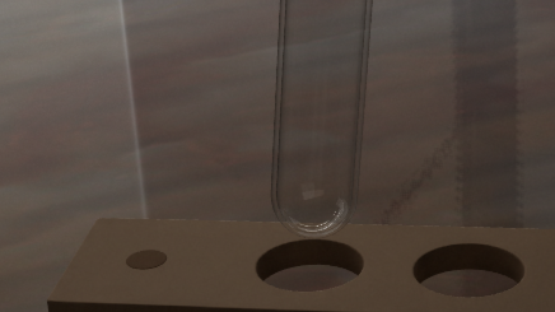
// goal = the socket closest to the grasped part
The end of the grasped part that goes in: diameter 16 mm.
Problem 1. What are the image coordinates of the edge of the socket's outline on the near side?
(311, 290)
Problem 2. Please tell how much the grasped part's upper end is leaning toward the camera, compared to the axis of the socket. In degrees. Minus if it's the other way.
-1
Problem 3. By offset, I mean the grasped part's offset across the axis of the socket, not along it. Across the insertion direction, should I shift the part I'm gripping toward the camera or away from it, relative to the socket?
I should shift it toward the camera.
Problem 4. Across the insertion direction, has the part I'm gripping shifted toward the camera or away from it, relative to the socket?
It has shifted away from the camera.
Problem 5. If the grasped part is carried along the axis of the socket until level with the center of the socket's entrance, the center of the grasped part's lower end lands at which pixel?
(312, 247)
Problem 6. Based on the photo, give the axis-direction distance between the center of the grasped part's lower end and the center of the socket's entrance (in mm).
3 mm
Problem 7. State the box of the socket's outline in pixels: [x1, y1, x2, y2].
[256, 239, 363, 291]
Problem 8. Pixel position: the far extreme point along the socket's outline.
(308, 239)
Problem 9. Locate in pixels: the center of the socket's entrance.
(309, 264)
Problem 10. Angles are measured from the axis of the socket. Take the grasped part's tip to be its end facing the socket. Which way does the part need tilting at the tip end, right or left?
Right
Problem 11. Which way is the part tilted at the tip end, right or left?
Left
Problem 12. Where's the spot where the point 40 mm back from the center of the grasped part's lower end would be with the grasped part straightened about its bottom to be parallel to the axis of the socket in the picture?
(299, 29)
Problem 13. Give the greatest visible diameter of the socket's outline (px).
107 px
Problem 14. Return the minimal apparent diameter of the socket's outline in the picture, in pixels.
51 px
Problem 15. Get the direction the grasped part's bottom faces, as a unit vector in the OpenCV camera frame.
[-0.04, 0.90, 0.44]
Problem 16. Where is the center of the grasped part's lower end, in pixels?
(311, 234)
